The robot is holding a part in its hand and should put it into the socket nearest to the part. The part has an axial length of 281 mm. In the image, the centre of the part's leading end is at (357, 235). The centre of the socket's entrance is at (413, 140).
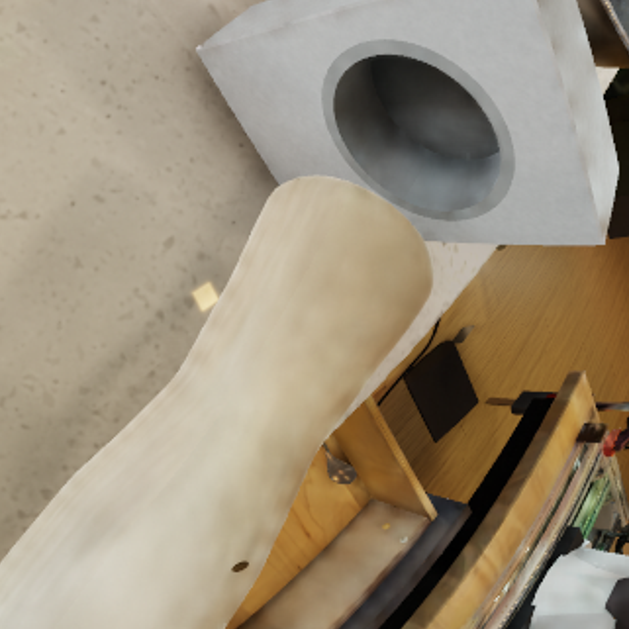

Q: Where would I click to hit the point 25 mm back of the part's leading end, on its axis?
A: (306, 321)

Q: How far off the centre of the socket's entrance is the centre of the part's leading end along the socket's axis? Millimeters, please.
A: 19.5 mm

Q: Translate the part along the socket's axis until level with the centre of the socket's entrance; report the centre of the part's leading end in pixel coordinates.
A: (393, 180)

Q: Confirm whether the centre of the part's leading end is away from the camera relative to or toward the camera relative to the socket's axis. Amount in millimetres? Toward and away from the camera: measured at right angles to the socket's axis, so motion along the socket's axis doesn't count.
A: 16.9 mm away

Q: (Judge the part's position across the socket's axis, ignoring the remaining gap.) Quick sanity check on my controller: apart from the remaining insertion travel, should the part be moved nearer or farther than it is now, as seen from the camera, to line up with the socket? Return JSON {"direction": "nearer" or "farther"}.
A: {"direction": "nearer"}

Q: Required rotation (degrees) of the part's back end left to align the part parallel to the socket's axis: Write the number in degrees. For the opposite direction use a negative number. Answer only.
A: 3
